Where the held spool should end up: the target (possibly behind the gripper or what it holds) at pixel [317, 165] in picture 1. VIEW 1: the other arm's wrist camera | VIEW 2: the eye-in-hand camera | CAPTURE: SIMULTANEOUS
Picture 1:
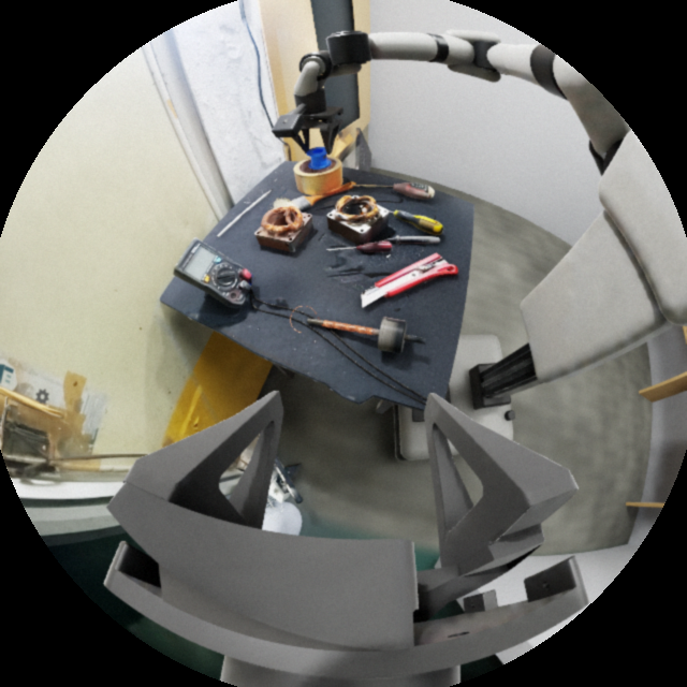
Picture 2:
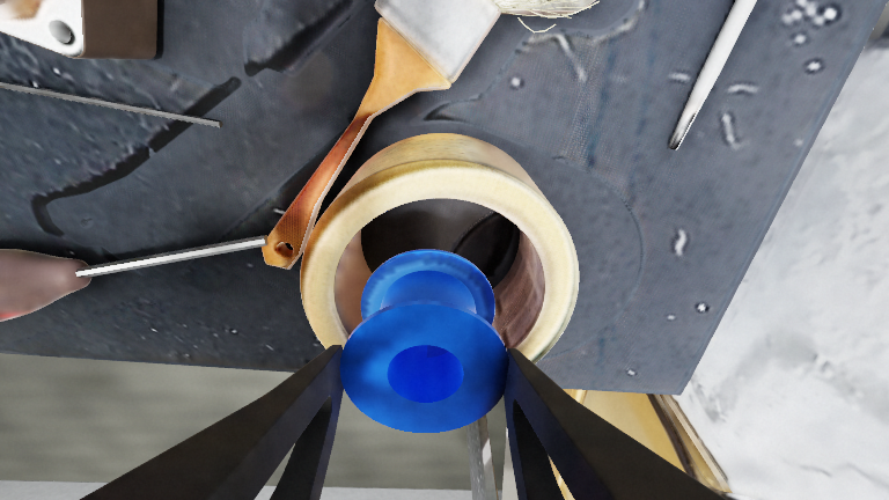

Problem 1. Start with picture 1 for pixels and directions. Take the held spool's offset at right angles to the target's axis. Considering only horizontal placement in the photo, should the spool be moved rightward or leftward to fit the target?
It should be moved leftward.
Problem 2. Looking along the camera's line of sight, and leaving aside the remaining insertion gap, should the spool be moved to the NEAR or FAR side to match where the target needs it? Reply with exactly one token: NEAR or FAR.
NEAR
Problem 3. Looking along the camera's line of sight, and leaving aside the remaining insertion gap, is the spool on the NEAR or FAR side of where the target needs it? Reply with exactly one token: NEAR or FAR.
FAR
